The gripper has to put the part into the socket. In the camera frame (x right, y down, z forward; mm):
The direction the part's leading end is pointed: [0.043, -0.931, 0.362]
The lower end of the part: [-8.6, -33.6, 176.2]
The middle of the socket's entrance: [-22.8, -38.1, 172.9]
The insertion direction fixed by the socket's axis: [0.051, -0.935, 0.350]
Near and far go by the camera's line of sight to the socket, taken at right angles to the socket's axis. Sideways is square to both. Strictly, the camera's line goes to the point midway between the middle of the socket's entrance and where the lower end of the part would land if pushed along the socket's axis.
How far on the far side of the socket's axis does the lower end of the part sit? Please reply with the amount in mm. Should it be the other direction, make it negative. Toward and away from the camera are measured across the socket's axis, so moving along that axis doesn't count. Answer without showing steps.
2.7
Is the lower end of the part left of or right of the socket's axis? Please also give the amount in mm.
right, 14.8 mm
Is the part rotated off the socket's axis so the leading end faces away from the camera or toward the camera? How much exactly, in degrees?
away, 1 degree
